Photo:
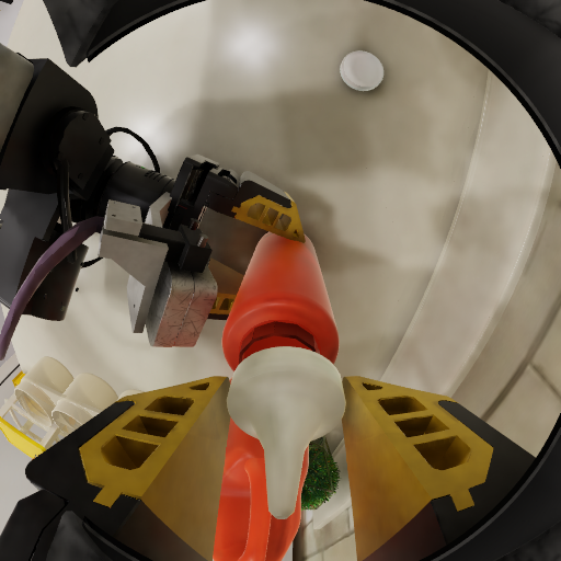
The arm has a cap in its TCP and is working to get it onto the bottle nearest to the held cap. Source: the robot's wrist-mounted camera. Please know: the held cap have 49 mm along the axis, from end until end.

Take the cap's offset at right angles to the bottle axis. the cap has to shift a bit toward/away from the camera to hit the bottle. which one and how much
away, 2.6 mm
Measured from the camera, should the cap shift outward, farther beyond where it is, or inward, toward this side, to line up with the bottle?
Outward
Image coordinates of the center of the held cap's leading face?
[286, 388]
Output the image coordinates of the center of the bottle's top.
[279, 367]
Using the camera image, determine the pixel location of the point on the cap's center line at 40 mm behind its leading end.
[282, 486]
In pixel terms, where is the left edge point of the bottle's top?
[237, 365]
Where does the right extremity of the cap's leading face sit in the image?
[341, 388]
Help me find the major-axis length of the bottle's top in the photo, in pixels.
83 px
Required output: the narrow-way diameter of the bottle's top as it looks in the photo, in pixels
62 px
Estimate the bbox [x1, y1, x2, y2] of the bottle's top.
[238, 334, 320, 395]
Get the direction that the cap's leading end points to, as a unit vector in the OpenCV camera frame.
[0.04, -0.38, 0.92]
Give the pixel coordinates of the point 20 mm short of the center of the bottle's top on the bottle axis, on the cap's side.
[277, 403]
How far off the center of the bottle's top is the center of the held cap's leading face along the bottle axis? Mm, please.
14.6 mm
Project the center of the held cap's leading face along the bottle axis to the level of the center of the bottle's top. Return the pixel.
[287, 363]
